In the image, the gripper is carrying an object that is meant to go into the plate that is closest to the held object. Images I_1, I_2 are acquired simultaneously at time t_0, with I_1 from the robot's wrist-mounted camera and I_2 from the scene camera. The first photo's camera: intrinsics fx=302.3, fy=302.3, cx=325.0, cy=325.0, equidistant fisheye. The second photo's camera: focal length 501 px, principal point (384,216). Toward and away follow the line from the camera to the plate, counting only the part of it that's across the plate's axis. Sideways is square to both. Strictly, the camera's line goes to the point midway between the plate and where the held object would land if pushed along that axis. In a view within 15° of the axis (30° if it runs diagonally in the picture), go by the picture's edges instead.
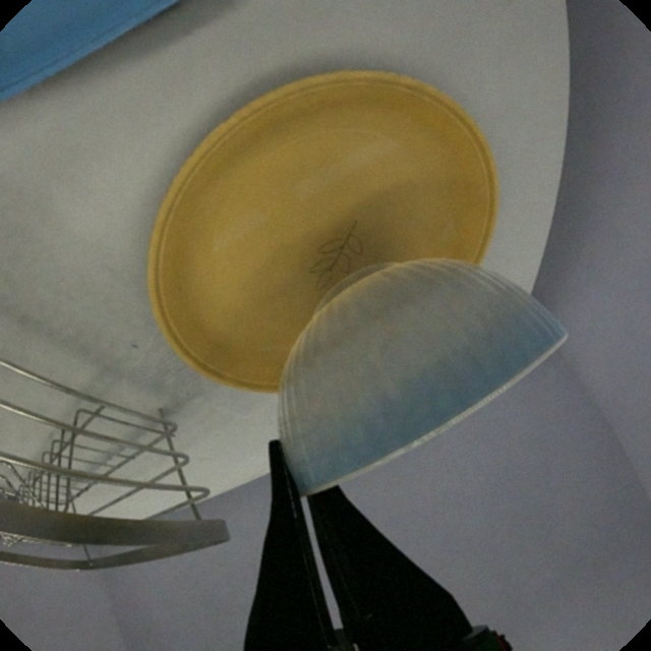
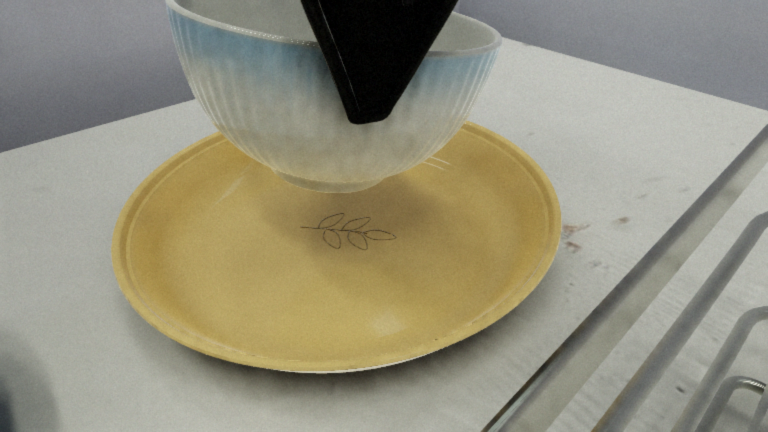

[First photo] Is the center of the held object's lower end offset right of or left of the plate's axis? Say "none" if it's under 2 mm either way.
left

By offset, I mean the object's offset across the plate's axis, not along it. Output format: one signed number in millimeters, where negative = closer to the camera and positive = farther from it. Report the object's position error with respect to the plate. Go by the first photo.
-7.9

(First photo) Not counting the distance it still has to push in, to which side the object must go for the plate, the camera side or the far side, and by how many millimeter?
To the far side, 7.9 mm.

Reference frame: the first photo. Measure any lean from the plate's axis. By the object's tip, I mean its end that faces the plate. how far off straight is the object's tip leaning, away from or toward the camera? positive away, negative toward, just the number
-10.2°

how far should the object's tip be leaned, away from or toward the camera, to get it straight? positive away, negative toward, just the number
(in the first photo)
+10.2°

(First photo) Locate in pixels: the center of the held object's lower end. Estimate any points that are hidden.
(362,300)

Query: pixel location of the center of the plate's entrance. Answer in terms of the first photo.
(356,280)

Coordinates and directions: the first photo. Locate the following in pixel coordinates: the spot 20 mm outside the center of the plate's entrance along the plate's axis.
(376,306)

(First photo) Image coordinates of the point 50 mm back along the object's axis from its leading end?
(421,398)

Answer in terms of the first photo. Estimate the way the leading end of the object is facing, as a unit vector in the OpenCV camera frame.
[-0.42, -0.79, 0.44]

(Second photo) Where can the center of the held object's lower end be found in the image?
(328,166)

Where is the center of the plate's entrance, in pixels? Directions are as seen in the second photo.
(340,191)

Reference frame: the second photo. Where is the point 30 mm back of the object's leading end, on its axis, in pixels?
(334,98)

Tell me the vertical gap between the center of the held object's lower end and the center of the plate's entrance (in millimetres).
18.2 mm

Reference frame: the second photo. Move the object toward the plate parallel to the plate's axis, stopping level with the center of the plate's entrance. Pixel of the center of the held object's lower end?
(332,201)

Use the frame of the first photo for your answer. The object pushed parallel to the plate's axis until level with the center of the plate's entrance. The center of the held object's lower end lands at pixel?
(344,275)

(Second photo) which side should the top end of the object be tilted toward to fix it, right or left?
left
